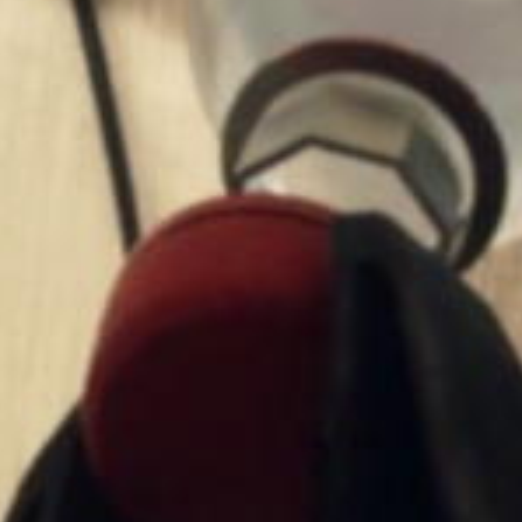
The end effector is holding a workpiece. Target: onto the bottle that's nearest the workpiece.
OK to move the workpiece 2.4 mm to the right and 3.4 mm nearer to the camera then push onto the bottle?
No. That move goes the wrong way. Tilt the workpiece's tail end 6° to the left and 3° further from the camera, pivoting on its leading end. Shift the workpiece 2.4 mm to the right and 3.4 mm further from the camera. Then push it straight on.
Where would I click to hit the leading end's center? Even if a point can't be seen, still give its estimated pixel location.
(269,339)
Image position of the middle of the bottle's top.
(333,242)
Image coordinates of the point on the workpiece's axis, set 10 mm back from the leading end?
(256,401)
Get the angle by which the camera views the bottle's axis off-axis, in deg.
32
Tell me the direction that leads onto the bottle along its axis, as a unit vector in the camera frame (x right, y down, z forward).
[0.29, -0.31, 0.90]
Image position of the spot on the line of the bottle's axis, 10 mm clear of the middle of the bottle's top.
(314,292)
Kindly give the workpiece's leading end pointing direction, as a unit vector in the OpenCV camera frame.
[0.18, -0.30, 0.94]
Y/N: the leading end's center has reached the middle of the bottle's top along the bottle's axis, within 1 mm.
no
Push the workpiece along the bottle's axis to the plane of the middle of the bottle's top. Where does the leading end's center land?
(322,208)
